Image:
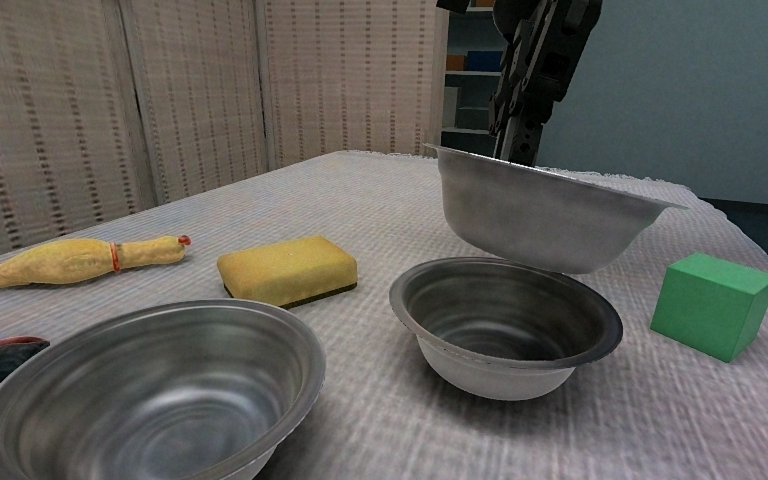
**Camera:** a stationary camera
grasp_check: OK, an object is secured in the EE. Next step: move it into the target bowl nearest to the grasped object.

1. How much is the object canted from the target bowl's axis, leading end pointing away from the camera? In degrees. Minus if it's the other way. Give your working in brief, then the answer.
If it were straight, the object would be seen about 69° from end-on
It's seen about 80° from end-on
Its top leans 80 - 69 = 11° further from the camera, so its leading end points nearer to the camera
Final answer: -11

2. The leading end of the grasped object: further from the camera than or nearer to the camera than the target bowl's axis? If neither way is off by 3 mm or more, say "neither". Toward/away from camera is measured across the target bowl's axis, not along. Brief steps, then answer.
Leading end at (518, 252), target bowl at (499, 299)
Gap along the axis ≈ 34.6 mm
Pushed straight in, it lands at (510, 307)
Its miss has a component of 5.6 px nearer to the camera
Scale that way ≈ 0.78 px/mm
Offset = 5.6 / 0.78 = 7.2 mm
Final answer: nearer

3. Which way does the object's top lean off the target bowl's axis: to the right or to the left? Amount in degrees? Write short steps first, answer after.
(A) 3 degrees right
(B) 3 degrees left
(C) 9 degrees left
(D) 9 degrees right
Leading end at (518, 252)
30 mm back along its center line: (535, 200)
If it were straight, that would be at (526, 200)
The difference has a component of 9.0 px to the right
At about 1.96 px/mm, that's 9.0 / 1.96 = 4.6 mm
Its top leans asin(4.6 / 30) = 9° that way, so its leading end points to the left
Final answer: D
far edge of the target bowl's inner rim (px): (505, 263)
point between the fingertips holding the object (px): (511, 168)
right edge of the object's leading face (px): (585, 272)
